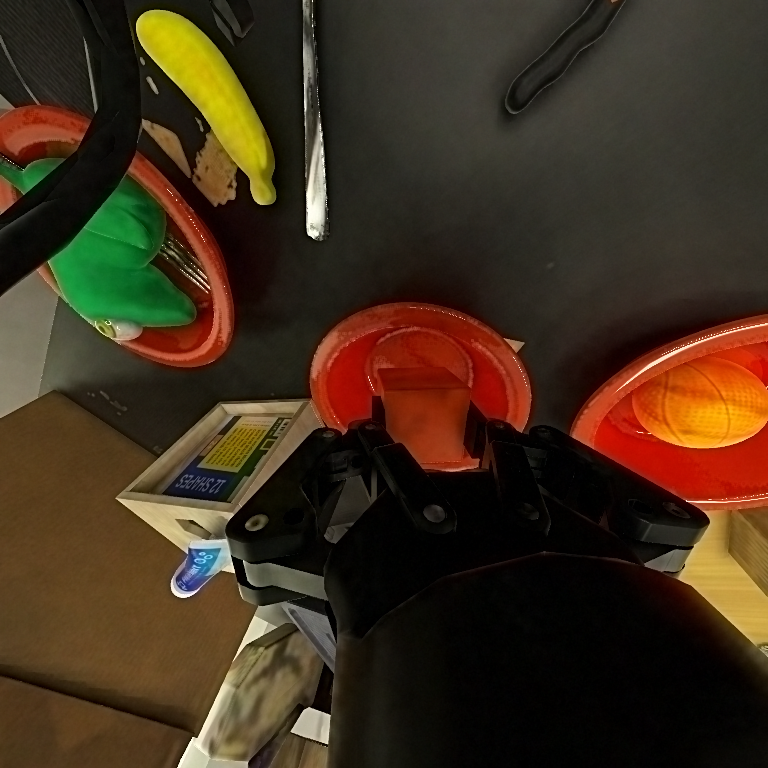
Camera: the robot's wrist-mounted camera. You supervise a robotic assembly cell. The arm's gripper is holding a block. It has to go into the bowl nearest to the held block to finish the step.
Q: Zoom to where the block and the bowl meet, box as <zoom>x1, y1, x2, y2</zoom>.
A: <zoom>160, 130, 620, 590</zoom>
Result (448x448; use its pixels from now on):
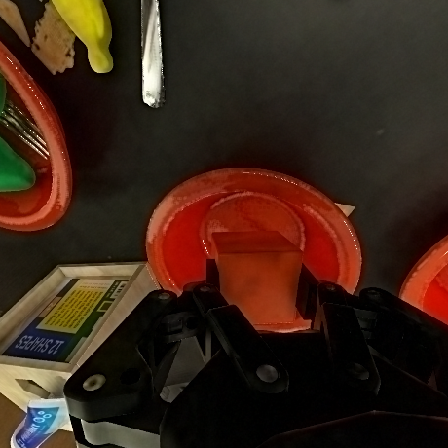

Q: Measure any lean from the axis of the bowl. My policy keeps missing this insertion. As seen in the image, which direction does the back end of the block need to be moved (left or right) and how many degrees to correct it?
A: Left, 13 degrees

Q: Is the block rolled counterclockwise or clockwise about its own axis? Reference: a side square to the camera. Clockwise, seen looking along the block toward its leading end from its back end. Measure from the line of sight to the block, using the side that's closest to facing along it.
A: clockwise

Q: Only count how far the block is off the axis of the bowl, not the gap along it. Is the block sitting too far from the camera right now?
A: No

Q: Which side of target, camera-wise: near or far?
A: Near.

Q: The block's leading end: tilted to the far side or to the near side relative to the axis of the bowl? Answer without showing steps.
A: far side

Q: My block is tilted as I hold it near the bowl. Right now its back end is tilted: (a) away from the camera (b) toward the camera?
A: b
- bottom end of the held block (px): (243, 261)
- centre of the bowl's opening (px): (243, 272)
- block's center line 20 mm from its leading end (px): (248, 274)
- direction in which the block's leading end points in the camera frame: [-0.05, -0.37, 0.93]
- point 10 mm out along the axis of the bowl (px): (241, 280)
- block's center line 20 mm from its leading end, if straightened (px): (239, 280)
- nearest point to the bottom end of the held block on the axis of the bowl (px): (239, 288)
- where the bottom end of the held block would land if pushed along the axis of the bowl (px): (247, 246)
